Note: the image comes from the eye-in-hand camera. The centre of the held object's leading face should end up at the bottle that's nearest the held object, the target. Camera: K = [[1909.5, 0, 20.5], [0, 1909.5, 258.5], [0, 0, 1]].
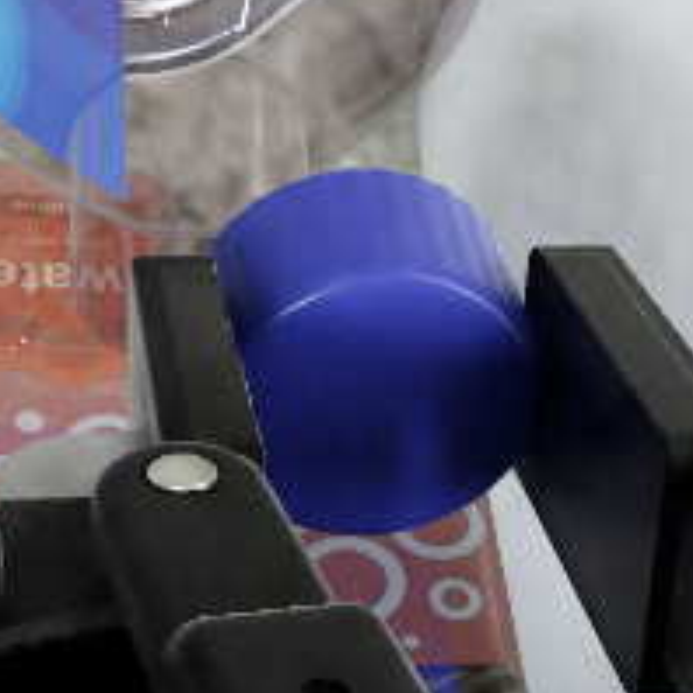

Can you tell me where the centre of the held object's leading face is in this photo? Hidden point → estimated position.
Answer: (347, 308)

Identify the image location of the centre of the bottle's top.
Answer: (194, 280)

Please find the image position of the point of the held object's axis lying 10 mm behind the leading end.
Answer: (364, 370)

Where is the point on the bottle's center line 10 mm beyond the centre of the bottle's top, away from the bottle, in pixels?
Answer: (198, 350)

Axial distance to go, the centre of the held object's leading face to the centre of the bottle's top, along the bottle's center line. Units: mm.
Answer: 10 mm

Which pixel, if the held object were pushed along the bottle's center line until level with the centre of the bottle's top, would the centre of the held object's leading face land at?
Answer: (337, 236)

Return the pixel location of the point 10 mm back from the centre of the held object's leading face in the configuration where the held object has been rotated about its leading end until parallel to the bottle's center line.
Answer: (358, 385)

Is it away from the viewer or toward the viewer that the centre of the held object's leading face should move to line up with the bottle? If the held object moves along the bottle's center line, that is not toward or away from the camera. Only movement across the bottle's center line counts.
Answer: Away

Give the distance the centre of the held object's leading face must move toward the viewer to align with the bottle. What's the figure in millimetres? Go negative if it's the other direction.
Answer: -4

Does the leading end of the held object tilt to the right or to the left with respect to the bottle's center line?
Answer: Left

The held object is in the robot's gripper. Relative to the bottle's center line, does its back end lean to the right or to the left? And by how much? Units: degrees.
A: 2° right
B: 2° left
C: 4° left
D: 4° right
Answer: D

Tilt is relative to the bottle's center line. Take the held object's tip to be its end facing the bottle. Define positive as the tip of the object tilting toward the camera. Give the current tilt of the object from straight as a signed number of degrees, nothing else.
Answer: -10

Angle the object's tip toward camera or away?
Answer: toward
